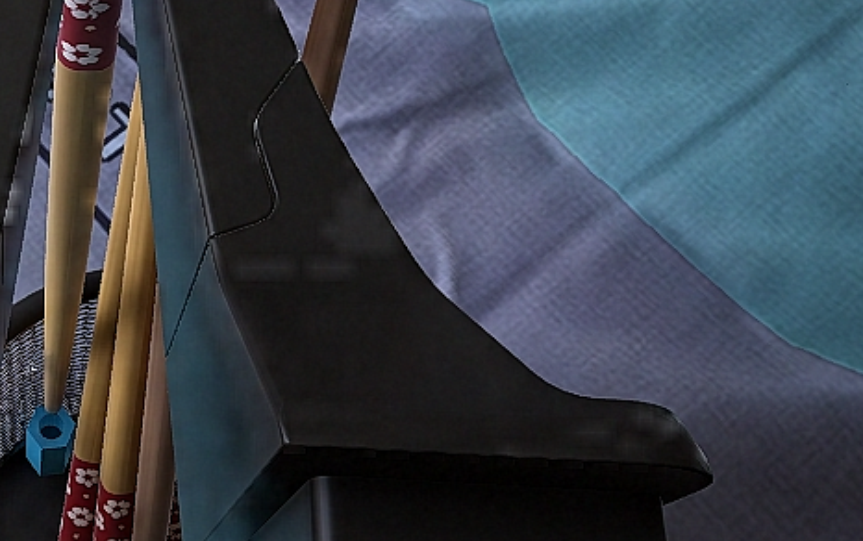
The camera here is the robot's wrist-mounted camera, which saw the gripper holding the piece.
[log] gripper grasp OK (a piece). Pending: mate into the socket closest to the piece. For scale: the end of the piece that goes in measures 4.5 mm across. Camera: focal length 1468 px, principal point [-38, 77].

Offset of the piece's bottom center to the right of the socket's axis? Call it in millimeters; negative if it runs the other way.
0.1
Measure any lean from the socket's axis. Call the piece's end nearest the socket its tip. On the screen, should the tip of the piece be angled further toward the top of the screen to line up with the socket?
Yes
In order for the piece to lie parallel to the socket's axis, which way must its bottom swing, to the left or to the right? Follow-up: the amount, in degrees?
1 degree right
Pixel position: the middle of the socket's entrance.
[51, 426]
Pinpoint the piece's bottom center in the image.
[52, 406]
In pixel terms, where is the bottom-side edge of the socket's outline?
[51, 439]
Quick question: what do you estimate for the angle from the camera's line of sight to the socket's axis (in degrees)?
12
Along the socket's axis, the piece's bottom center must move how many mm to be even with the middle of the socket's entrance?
Can't tell exactly from nearly end-on: probably 0 to 30 mm. A look from the side would settle it.
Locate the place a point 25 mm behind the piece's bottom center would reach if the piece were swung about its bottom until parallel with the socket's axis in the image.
[54, 378]
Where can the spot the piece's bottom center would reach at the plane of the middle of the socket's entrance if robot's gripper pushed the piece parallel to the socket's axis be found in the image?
[51, 424]
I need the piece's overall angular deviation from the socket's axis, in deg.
4
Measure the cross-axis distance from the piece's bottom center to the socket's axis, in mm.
0.5
